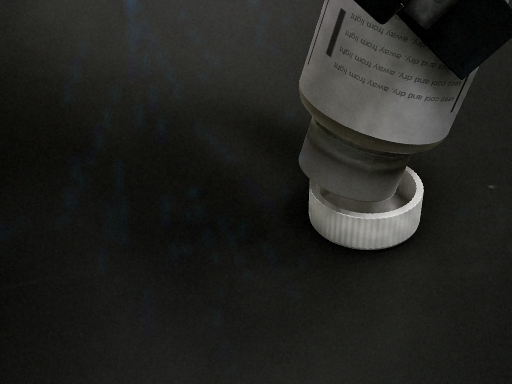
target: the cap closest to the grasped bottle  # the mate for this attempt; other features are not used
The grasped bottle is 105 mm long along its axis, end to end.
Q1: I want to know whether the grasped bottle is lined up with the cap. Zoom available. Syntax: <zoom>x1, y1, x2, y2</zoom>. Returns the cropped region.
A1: <zoom>202, 0, 512, 310</zoom>
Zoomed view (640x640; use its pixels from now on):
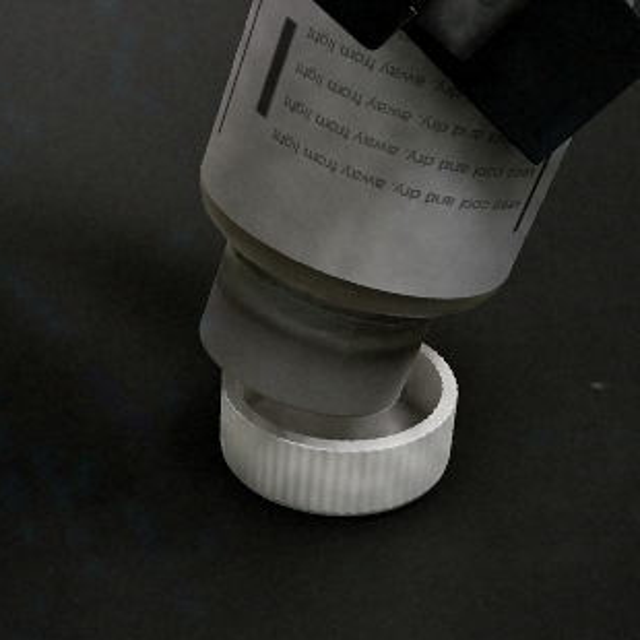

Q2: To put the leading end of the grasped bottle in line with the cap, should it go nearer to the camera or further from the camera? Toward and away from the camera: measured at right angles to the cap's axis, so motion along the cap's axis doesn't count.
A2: further

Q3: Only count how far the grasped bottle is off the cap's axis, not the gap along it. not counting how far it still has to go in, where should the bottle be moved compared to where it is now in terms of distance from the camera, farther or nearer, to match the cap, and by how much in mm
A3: farther, 5 mm

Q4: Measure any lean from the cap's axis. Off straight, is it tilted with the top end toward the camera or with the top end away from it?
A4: Top away

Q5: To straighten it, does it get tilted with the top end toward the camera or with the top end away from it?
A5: Top toward

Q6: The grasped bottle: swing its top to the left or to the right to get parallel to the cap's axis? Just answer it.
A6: left

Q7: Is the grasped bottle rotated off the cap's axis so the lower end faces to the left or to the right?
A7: left
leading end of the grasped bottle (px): (300, 355)
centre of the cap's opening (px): (338, 379)
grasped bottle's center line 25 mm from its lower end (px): (351, 222)
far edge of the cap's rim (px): (341, 324)
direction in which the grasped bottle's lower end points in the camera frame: [-0.25, 0.81, 0.53]
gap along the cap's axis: 8 mm
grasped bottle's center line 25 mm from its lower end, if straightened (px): (308, 220)
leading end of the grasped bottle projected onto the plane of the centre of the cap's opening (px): (298, 392)
